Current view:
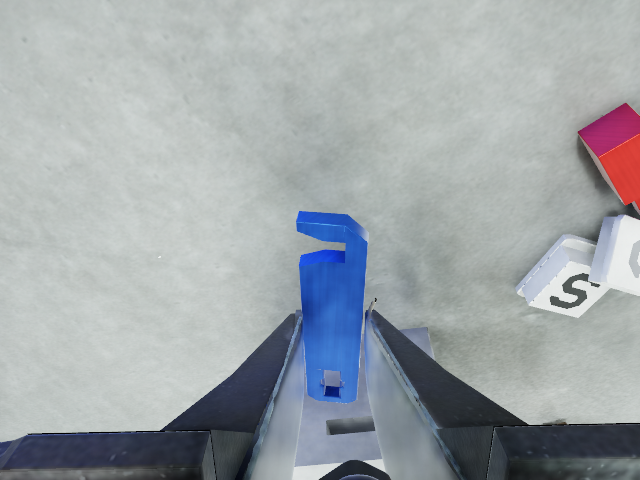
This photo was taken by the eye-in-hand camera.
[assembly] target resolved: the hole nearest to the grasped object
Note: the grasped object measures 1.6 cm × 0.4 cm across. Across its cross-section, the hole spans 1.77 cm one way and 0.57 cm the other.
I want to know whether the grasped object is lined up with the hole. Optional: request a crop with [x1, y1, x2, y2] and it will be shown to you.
[220, 260, 420, 460]
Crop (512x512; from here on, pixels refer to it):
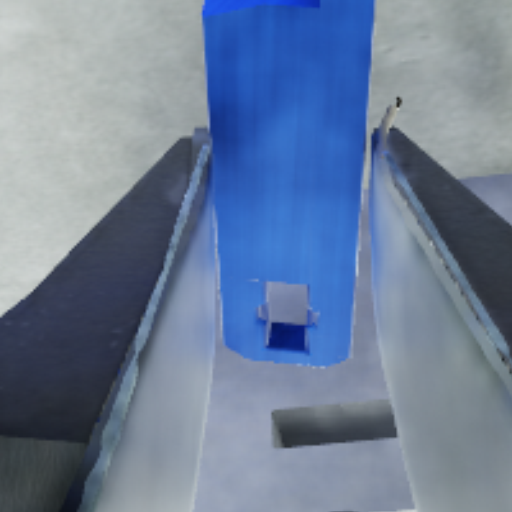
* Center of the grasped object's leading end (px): (287, 350)
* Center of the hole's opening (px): (336, 423)
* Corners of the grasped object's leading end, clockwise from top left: (239, 330), (340, 341), (338, 370), (234, 359)
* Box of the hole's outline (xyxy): [271, 397, 403, 449]
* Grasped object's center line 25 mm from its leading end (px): (288, 238)
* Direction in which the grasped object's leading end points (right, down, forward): [0.02, 0.72, 0.69]

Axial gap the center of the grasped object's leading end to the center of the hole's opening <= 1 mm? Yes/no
No
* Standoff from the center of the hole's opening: 1.94 cm
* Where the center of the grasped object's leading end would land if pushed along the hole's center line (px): (305, 425)
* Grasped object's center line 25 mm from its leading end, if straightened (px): (261, 233)

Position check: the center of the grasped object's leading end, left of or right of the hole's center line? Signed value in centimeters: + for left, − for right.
0.43

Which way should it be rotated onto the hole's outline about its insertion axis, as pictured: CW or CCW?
CCW

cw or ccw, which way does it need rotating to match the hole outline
ccw

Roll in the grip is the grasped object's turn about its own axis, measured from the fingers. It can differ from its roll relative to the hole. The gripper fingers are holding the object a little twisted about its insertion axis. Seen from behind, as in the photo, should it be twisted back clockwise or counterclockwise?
Counterclockwise

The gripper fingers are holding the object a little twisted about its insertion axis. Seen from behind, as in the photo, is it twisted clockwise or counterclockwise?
Clockwise

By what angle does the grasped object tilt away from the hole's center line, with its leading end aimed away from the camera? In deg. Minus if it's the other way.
3.1

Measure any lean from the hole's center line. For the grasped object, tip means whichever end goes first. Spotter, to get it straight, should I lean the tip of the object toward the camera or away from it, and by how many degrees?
Toward the camera, 3.1°

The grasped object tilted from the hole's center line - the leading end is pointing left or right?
Left

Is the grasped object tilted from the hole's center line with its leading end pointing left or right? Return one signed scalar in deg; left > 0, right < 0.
6.6
